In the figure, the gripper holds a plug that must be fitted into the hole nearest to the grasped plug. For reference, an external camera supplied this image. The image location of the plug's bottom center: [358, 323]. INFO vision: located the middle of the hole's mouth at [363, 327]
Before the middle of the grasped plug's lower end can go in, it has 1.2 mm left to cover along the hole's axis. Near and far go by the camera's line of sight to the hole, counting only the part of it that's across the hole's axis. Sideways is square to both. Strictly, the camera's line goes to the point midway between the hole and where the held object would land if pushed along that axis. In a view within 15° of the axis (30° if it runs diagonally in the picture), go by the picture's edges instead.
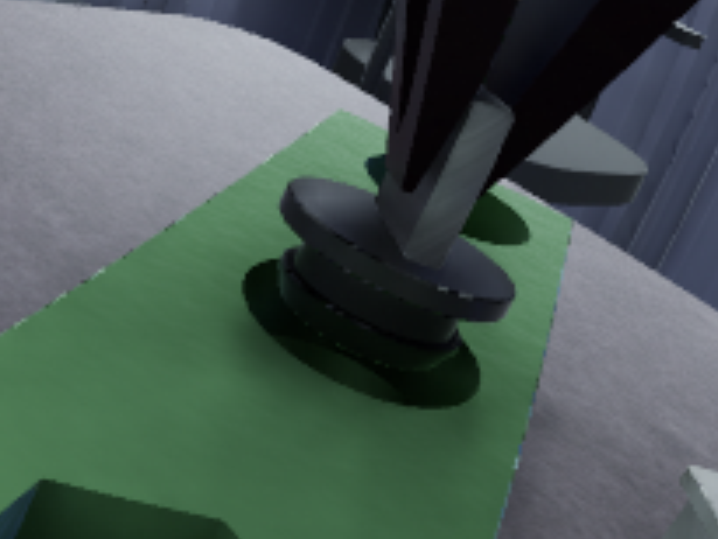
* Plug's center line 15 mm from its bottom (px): [415, 212]
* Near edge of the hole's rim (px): [336, 382]
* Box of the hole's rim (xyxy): [242, 257, 480, 408]
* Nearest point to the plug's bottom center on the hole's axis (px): [368, 319]
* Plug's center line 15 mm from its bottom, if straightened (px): [411, 214]
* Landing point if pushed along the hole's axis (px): [354, 332]
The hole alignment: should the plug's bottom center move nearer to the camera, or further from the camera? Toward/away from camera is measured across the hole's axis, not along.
Further
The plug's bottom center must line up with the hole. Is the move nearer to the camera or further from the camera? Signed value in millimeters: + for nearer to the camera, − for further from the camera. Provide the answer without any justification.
-2.4
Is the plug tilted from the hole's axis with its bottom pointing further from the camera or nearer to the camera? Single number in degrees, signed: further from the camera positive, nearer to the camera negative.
-6
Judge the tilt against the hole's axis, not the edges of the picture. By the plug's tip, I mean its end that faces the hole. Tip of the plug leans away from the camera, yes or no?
No
